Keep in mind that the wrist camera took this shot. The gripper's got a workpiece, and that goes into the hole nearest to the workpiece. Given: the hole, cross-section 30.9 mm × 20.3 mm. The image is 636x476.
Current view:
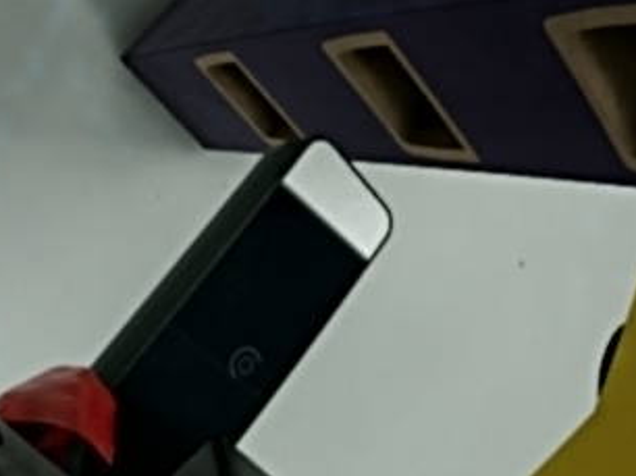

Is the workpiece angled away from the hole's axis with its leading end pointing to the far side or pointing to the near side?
far side
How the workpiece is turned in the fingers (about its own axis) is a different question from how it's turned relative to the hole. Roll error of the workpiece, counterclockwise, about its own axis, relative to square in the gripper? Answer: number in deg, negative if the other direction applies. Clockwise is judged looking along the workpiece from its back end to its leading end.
-10.2
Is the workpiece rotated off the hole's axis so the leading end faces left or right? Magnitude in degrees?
left, 1.1°
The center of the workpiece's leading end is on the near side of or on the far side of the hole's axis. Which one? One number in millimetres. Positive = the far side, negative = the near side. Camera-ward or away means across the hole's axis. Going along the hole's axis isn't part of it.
-2.1
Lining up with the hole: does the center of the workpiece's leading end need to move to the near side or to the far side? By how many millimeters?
far side, 2.1 mm
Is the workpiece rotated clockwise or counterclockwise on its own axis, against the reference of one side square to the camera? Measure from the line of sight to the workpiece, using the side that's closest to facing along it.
clockwise
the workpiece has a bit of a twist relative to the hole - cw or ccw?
ccw
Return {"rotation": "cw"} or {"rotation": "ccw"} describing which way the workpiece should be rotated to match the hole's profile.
{"rotation": "cw"}
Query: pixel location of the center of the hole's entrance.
[398, 99]
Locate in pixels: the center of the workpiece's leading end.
[338, 176]
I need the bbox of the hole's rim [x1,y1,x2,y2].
[330, 44, 466, 150]
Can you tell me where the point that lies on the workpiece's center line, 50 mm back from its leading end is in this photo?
[191, 366]
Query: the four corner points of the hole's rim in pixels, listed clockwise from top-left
[330, 50], [387, 44], [466, 150], [407, 147]
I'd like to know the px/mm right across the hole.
4.6
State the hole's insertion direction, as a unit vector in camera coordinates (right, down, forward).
[0.64, -0.74, 0.18]
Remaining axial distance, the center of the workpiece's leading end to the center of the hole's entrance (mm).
23.7 mm
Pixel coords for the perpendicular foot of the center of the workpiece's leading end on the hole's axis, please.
[336, 179]
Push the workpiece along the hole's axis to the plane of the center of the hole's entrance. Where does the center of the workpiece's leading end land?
[400, 95]
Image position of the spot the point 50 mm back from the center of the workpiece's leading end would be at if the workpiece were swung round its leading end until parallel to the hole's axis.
[185, 365]
